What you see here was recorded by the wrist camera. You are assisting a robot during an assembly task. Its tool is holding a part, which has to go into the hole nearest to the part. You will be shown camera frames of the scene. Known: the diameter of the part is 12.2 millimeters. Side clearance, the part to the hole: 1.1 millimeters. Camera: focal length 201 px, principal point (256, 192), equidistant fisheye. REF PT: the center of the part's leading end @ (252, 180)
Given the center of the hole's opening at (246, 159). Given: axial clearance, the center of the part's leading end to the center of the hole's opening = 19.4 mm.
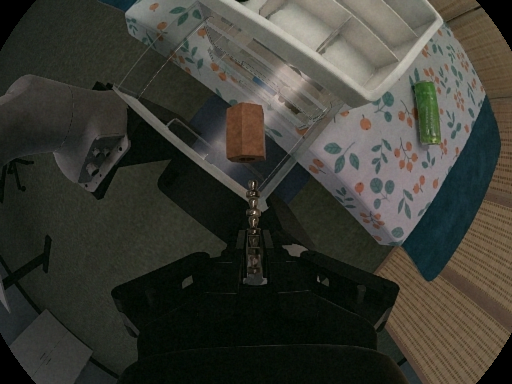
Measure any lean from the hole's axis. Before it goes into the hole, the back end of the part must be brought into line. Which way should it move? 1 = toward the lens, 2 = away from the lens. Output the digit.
2
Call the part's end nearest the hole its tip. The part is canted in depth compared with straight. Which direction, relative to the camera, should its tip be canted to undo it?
Toward the camera
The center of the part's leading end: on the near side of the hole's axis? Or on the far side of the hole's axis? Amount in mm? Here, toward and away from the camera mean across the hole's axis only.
Hard to tell from this view: probably between 6.0 mm to the near side and 12.0 mm to the far side. I'd look again from closer, or from another side.
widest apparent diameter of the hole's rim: 16 px
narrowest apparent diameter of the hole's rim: 3 px
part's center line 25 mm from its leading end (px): (253, 209)
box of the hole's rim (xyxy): [238, 157, 254, 160]
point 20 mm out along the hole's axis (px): (247, 181)
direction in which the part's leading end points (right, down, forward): [-0.02, -0.97, 0.26]
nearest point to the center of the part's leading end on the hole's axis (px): (247, 181)
